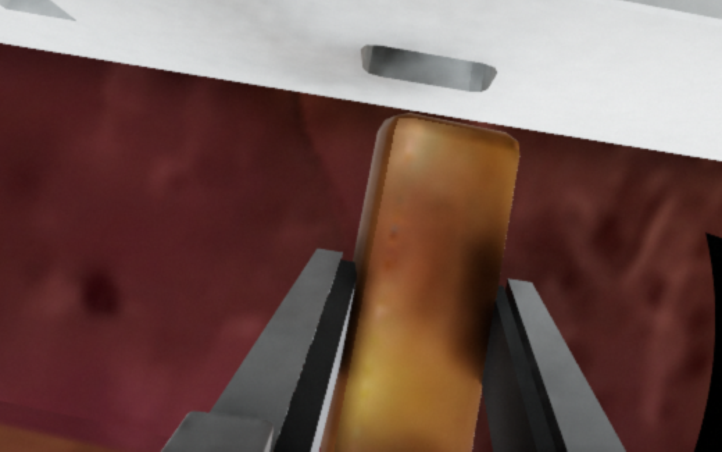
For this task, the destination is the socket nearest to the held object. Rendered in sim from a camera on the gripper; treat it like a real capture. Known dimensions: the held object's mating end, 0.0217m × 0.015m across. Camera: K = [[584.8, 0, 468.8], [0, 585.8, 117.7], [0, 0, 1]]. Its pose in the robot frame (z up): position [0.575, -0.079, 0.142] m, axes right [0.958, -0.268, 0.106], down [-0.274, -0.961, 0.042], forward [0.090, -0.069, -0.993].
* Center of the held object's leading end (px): (450, 124)
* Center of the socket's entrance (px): (427, 70)
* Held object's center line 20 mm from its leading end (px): (429, 248)
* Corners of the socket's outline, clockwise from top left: (359, 41), (501, 66), (484, 94), (363, 73)
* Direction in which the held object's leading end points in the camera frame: [0.17, -0.98, 0.12]
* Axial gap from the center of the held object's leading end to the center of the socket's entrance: 0.011 m
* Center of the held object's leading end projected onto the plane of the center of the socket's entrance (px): (459, 63)
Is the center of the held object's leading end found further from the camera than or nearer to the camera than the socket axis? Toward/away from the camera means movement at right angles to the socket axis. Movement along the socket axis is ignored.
Nearer
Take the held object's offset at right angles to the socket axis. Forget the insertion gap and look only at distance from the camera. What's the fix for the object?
Move it away from the camera.
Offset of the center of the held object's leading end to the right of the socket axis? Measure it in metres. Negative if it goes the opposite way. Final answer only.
0.005
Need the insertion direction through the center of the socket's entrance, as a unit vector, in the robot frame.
[0.41, 0.87, -0.28]
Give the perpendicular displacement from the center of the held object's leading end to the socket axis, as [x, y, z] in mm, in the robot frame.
[-5.1, 0.4, -6.2]
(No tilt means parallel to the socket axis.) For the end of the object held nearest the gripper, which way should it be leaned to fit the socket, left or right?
right
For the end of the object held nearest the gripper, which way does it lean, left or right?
left
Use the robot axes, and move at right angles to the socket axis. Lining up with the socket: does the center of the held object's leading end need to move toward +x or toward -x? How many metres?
-x, 0.005 m
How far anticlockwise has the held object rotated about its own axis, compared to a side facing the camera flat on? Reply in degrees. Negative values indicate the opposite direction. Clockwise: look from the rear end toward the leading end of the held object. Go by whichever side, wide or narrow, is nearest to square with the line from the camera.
-15
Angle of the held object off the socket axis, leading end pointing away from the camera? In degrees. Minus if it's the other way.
-8
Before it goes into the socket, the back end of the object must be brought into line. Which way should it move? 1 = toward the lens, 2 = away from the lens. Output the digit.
1
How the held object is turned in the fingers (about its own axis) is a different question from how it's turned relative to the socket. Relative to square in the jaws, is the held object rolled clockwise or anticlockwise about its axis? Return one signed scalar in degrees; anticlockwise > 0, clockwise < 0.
-10
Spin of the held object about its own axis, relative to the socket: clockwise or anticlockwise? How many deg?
Clockwise, 11°
